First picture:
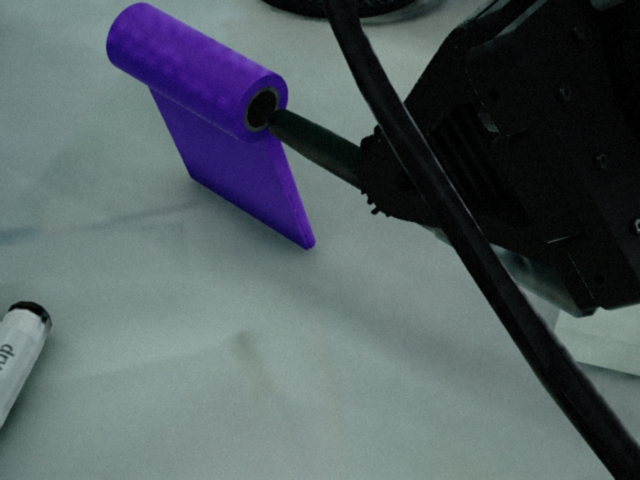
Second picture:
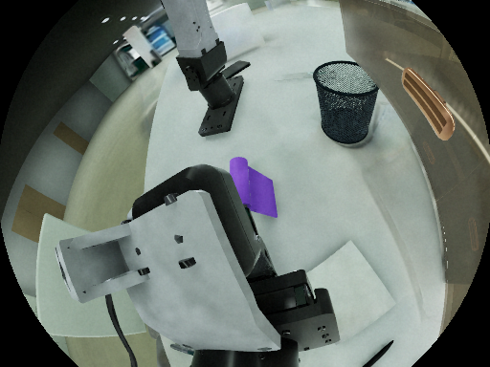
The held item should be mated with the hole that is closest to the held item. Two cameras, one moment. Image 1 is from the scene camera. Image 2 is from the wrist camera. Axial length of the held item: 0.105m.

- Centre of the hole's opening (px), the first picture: (261, 109)
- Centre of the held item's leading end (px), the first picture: (271, 117)
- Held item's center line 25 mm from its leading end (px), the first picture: (344, 158)
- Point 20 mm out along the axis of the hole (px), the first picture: (313, 138)
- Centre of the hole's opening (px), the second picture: (240, 206)
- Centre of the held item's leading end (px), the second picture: (245, 207)
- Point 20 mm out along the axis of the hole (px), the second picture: (241, 225)
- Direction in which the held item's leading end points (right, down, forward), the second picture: [-0.28, -0.88, 0.39]
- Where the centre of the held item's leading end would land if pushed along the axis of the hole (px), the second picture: (245, 207)
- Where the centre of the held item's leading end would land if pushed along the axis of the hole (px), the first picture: (269, 116)
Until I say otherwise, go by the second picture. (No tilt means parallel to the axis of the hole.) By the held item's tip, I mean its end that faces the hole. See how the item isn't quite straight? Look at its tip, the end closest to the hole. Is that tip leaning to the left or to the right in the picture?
Left
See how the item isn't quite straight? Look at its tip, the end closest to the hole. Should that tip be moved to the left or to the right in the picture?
Right
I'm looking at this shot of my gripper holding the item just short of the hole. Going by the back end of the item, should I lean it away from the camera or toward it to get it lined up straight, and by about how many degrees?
Toward the camera, 5°
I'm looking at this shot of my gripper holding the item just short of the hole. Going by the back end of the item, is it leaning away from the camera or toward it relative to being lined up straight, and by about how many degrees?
Away from the camera, 5°
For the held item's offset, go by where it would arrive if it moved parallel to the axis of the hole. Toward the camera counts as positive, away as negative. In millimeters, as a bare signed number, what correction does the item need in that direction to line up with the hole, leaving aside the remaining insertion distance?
2.4
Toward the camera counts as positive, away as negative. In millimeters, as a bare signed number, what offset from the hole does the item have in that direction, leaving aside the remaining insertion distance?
-2.4
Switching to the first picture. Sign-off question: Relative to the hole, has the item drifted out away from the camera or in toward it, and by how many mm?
Out away from the camera, 4.9 mm
